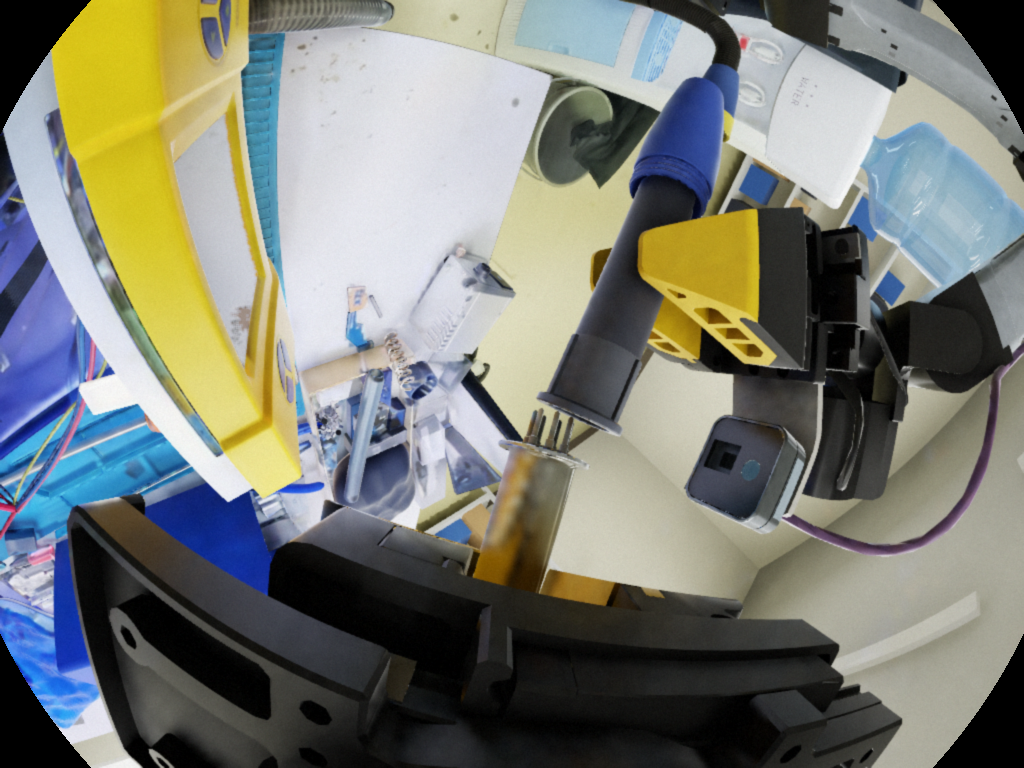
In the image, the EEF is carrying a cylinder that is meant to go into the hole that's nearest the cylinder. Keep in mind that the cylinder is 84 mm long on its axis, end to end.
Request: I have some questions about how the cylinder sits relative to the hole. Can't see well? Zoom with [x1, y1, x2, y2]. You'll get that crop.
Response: [400, 300, 660, 560]
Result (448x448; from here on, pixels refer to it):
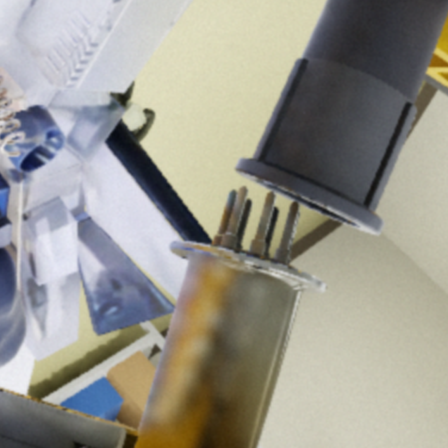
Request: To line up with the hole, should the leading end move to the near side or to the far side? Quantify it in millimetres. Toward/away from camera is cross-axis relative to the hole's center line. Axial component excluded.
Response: Hard to tell from this view: somewhere between 14.0 mm to the near side and 9.0 mm to the far side. A closer look or another angle would help.
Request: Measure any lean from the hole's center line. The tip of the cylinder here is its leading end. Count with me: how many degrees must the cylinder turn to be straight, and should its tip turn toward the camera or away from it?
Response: 10 degrees, toward the camera.
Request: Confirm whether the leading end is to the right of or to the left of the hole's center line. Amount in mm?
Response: Left, 7.0 mm
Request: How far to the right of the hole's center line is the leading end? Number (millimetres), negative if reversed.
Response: -7.0
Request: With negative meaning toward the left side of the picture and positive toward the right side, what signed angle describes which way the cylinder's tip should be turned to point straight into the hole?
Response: +10°
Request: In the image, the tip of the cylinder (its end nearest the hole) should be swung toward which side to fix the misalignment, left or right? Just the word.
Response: right
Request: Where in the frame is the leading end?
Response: [267, 198]
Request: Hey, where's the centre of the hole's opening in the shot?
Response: [306, 203]
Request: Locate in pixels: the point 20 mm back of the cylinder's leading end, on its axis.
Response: [237, 305]
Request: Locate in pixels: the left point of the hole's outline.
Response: [255, 179]
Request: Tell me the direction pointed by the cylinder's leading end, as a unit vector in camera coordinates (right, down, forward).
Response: [0.28, -0.93, 0.25]
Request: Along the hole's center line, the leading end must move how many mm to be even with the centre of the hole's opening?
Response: 2.4 mm
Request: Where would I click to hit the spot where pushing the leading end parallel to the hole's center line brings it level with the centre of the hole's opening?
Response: [272, 186]
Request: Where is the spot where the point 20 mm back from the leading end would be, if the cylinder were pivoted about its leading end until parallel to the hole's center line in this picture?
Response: [220, 297]
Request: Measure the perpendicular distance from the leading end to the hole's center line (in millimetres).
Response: 8.2 mm
